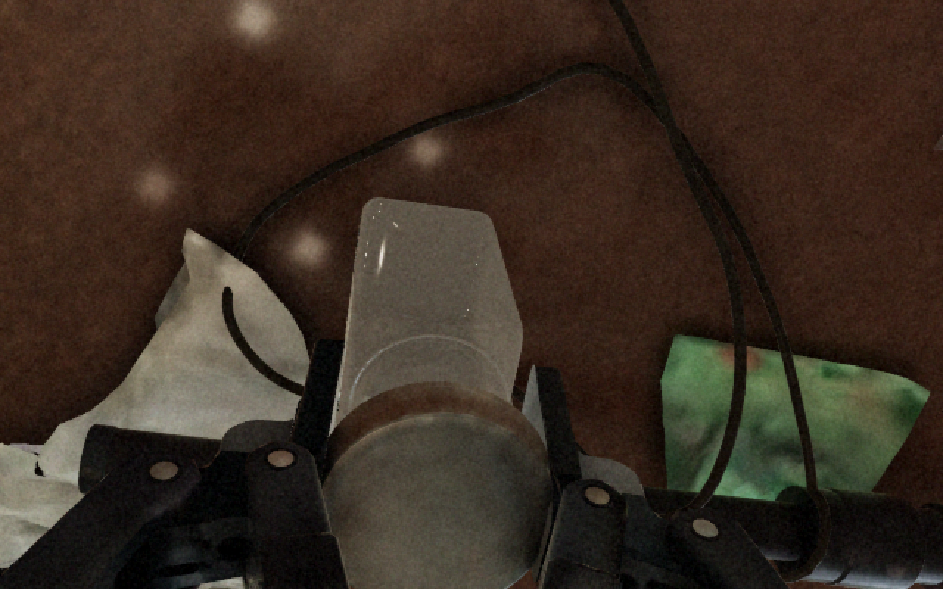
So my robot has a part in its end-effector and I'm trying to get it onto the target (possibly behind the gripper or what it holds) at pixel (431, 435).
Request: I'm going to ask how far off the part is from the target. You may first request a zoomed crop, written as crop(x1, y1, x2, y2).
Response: crop(200, 69, 720, 589)
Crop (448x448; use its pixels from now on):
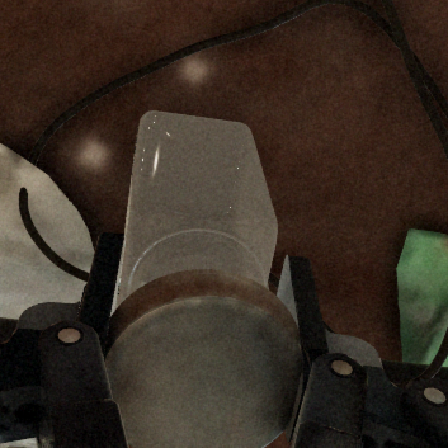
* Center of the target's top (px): (199, 315)
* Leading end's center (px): (200, 357)
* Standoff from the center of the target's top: 29.6 mm
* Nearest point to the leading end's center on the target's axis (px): (200, 385)
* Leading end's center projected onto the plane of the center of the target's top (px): (199, 289)
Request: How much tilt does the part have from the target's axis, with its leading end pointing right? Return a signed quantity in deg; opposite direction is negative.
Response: 0
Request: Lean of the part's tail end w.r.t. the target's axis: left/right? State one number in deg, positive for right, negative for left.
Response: 0
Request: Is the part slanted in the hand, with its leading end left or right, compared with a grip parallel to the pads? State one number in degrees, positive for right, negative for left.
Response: -1
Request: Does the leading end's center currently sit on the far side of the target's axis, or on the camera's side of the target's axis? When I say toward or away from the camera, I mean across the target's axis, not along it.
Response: Camera's side
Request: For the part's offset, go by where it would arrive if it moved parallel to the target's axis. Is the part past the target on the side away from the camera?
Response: No
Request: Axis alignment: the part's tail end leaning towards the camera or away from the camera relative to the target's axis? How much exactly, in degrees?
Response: 0°
